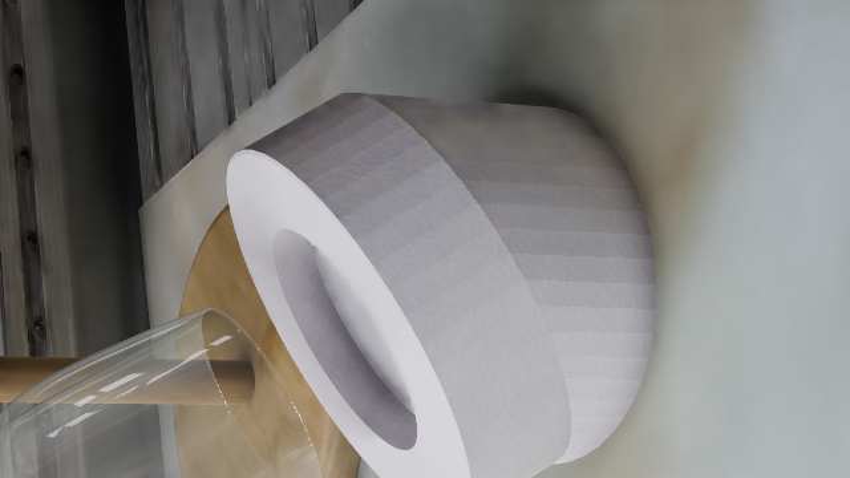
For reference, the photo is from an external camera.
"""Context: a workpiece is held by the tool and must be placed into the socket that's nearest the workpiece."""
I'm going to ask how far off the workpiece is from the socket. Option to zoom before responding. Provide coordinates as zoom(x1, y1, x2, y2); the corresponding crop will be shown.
zoom(40, 68, 450, 478)
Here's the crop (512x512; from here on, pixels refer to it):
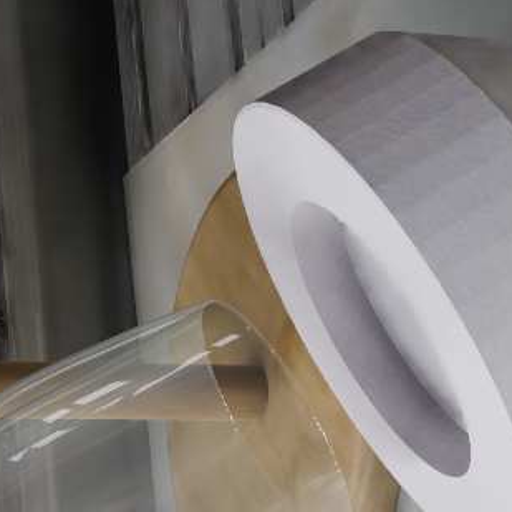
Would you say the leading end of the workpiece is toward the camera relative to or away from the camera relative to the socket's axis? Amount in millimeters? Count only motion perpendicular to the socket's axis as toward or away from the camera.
12.4 mm away
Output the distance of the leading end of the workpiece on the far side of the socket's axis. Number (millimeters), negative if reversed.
+12.4
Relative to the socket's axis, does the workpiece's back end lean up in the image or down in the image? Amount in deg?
1 degree up
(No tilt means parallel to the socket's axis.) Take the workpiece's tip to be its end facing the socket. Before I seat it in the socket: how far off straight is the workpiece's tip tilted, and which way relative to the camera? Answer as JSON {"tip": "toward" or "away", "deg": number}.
{"tip": "away", "deg": 2}
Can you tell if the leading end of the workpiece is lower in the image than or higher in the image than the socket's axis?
lower
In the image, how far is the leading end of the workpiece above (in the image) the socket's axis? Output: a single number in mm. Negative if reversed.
-4.7
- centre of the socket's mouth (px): [378, 340]
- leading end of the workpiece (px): [276, 423]
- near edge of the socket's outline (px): [417, 316]
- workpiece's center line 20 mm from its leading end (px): [210, 461]
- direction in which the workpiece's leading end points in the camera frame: [0.82, -0.46, 0.35]
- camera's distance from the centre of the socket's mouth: 82.6 cm
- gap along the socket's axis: 31.5 mm
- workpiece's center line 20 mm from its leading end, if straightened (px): [211, 463]
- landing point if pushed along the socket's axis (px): [377, 362]
